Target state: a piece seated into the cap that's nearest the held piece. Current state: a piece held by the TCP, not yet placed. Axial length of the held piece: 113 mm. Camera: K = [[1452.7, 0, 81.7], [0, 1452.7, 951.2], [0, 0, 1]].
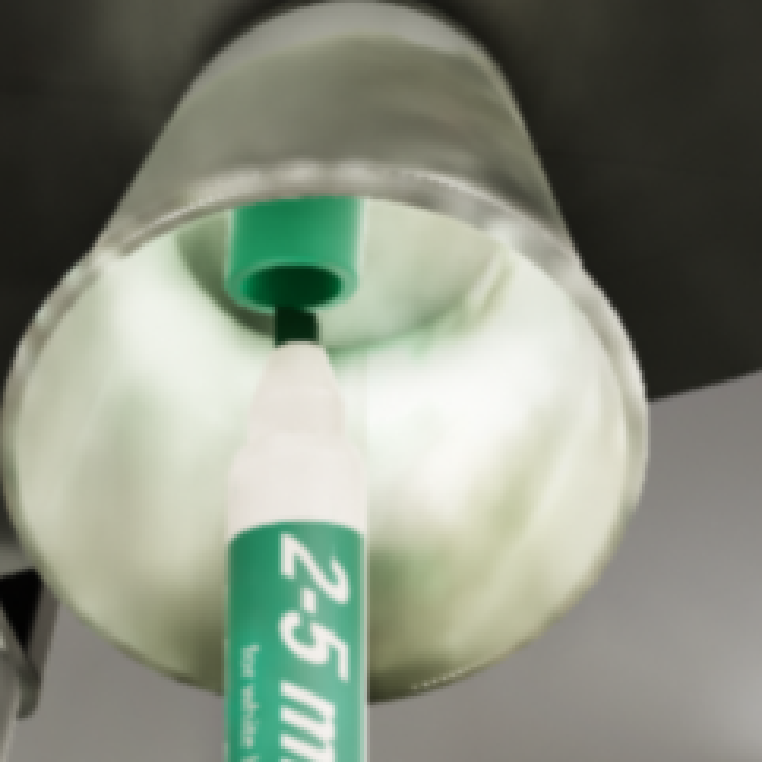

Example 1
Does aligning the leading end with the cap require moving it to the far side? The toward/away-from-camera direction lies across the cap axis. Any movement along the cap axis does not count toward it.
no
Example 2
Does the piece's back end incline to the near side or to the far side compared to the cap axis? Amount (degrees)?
near side, 6 deg
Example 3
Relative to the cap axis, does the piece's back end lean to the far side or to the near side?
near side
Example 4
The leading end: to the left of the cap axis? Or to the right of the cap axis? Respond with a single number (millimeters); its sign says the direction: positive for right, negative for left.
0.1
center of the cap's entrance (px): (292, 287)
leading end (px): (292, 306)
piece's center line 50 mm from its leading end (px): (290, 702)
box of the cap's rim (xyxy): [241, 264, 343, 309]
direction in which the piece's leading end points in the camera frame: [0.02, -1.00, 0.09]
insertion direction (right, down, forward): [0.05, -1.00, -0.02]
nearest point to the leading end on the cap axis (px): (291, 299)
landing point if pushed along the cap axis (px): (292, 294)
